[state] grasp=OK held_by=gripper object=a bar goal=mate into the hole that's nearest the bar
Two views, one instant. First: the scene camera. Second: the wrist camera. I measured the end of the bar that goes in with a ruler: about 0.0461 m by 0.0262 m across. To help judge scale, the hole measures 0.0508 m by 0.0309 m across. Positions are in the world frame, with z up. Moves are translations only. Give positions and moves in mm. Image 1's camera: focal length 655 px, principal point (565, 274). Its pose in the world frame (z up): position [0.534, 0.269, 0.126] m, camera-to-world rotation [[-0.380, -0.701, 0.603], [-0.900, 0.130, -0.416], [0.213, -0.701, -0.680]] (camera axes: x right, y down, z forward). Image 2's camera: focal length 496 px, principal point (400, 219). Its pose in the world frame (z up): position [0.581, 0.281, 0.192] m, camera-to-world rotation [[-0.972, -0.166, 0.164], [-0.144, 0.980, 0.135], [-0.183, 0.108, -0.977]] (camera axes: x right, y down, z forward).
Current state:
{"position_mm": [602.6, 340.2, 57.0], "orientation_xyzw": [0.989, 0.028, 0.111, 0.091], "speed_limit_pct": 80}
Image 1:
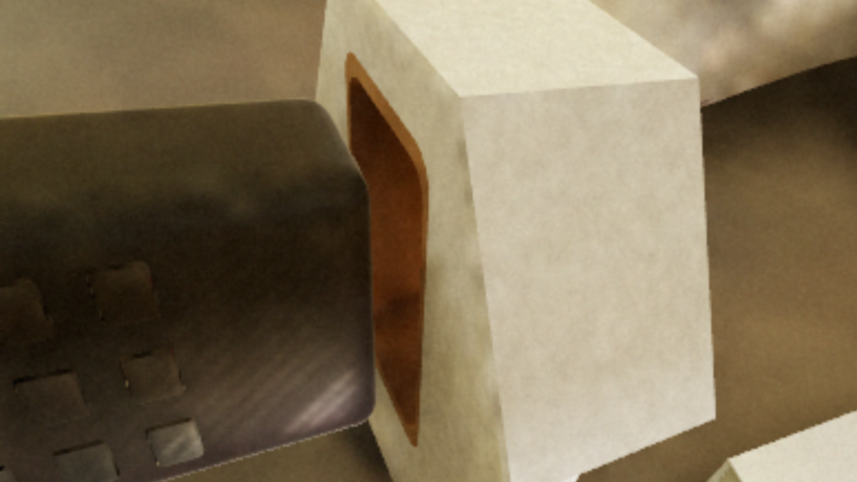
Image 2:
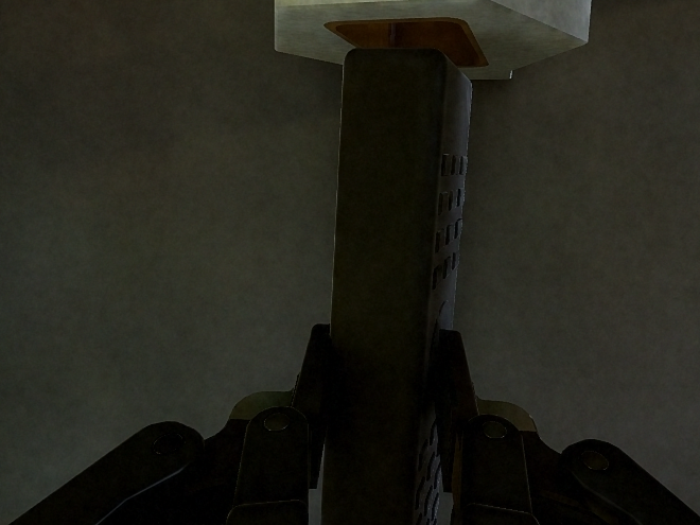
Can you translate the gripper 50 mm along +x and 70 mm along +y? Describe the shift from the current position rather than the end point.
[50.0, 70.0, 0.0]
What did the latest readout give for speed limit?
80%
